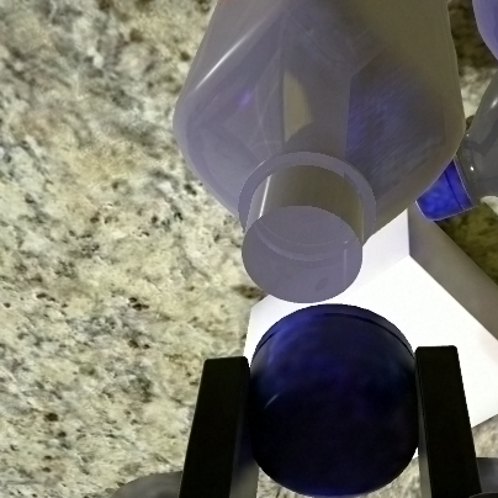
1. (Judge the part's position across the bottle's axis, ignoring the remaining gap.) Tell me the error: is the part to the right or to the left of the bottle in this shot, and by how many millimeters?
To the right, 8.1 millimeters
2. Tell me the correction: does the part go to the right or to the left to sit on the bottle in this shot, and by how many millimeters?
To the left, 8.1 millimeters
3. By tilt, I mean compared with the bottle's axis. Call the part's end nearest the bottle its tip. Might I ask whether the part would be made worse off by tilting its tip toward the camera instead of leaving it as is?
No
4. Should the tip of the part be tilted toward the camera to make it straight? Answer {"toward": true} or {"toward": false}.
{"toward": true}
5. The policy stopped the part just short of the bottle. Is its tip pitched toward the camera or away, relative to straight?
Its tip is pitched away from the camera.
